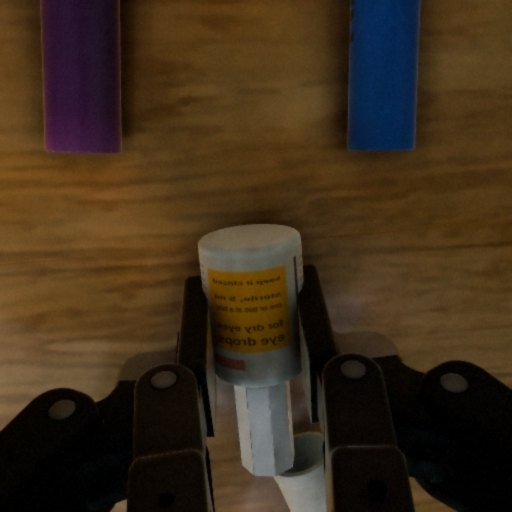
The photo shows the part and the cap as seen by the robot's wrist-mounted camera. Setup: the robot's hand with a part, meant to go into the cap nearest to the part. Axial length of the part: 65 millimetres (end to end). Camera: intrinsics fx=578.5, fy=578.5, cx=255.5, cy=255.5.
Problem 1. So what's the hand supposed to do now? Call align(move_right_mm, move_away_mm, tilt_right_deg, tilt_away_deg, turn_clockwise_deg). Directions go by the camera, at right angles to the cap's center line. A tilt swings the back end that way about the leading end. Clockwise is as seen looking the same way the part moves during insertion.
align(9.0, 3.6, -15, 3, 0)
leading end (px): (268, 459)
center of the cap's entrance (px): (300, 452)
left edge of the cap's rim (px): (273, 464)
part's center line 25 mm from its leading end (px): (261, 379)
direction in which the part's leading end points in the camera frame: [0.08, 0.95, 0.29]
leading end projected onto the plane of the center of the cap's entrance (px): (273, 472)
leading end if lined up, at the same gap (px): (295, 440)
